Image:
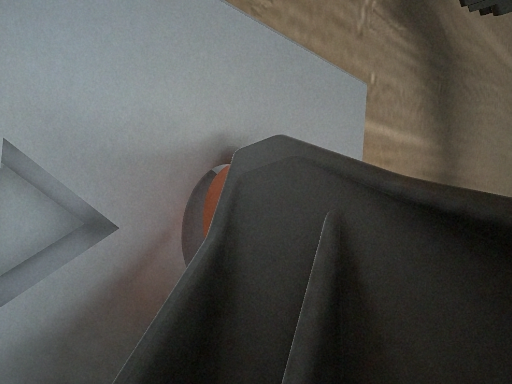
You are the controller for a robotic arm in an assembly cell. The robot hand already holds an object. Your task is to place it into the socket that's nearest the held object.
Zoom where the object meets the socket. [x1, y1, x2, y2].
[100, 60, 390, 350]
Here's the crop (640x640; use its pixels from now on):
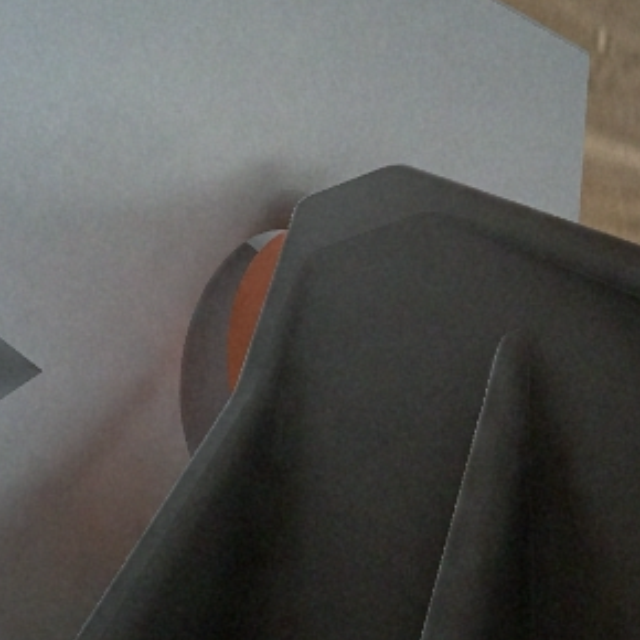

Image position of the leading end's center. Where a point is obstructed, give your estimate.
[313, 350]

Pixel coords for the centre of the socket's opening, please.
[281, 374]

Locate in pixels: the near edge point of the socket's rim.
[180, 366]

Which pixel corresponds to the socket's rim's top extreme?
[296, 231]

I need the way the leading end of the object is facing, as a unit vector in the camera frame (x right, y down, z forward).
[-0.80, 0.02, 0.60]

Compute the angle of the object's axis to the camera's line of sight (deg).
51

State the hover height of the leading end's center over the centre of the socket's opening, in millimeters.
2.8

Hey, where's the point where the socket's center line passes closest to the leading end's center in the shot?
[302, 376]

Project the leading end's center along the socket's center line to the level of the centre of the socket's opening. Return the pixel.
[292, 349]

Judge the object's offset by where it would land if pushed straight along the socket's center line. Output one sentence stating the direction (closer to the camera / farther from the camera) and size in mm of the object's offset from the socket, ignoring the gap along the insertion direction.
The object is 1.4 mm farther from the camera.

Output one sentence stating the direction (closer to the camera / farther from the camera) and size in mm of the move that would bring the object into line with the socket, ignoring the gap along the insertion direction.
Move it 1.4 mm closer to the camera.

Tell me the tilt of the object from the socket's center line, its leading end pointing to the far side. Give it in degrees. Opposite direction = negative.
1
